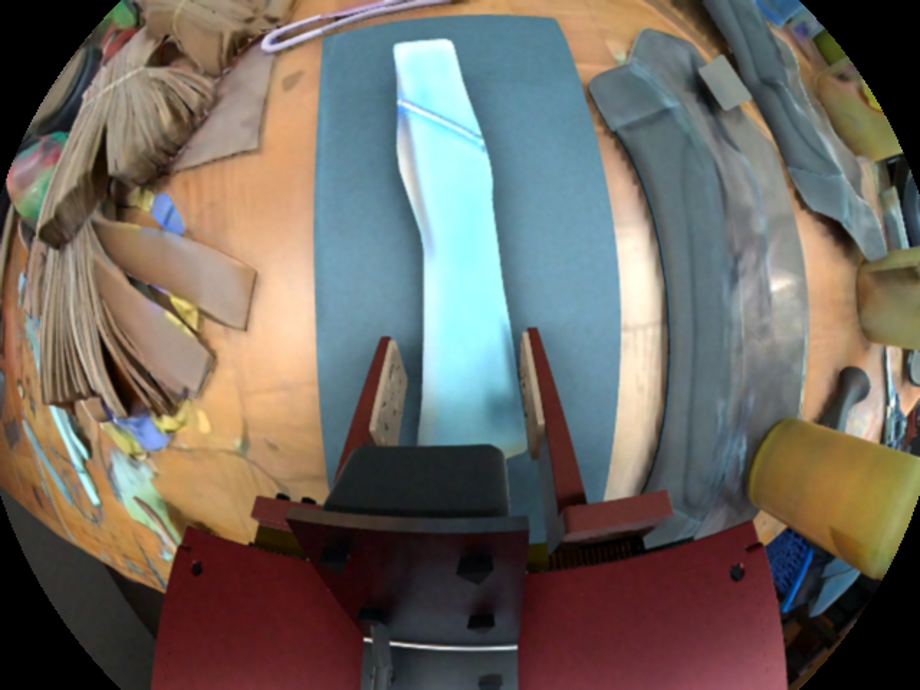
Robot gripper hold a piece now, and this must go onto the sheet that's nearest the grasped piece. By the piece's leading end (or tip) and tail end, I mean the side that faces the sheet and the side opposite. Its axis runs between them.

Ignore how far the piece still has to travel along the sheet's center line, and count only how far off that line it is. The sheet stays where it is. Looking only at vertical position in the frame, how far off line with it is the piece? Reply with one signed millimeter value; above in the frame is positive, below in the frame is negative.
+17 mm
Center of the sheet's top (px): (456, 358)
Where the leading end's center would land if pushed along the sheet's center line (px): (461, 318)

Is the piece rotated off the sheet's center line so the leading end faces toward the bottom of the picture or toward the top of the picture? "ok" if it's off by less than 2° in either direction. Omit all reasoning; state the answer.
Up

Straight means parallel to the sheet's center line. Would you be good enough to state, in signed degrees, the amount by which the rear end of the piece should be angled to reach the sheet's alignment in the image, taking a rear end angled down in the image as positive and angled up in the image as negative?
-6°
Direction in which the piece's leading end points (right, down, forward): [0.08, -0.19, 0.98]
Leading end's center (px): (461, 318)

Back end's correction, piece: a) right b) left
a

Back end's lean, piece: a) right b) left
b

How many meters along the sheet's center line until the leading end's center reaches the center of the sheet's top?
Hard to tell from nearly end-on: roughly 0.006 to 0.021 m. A side view would settle it.
